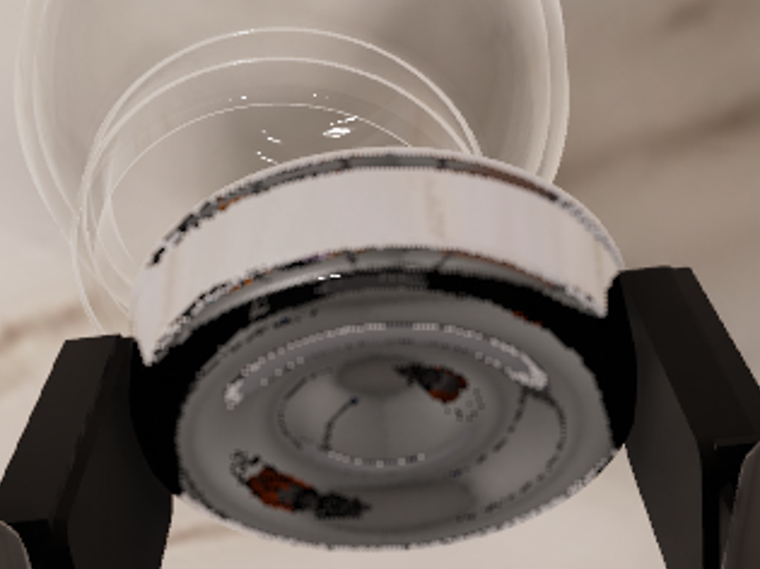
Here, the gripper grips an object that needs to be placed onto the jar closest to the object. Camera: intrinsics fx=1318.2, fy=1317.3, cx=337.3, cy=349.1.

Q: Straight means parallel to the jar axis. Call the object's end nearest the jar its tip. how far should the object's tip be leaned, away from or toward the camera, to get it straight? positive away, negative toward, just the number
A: +15°
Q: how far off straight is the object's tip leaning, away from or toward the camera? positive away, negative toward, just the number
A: -15°
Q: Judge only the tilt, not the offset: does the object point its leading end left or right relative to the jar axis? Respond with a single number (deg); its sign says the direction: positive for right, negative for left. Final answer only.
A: -2
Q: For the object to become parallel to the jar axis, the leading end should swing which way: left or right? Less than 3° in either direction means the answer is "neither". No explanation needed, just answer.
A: neither
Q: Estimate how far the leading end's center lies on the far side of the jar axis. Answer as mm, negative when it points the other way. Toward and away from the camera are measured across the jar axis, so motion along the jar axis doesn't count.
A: -0.9
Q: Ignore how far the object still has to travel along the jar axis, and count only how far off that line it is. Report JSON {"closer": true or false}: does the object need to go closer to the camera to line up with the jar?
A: {"closer": false}
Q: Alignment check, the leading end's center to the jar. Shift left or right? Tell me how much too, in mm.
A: left, 10.4 mm
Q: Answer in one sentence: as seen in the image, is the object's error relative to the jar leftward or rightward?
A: Its error is rightward.
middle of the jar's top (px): (283, 279)
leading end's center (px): (378, 324)
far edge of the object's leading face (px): (369, 459)
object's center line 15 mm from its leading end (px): (386, 441)
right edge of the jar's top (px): (495, 280)
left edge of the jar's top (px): (71, 278)
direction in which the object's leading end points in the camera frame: [-0.04, -0.79, 0.61]
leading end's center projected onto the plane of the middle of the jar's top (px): (376, 273)
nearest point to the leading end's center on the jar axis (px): (280, 330)
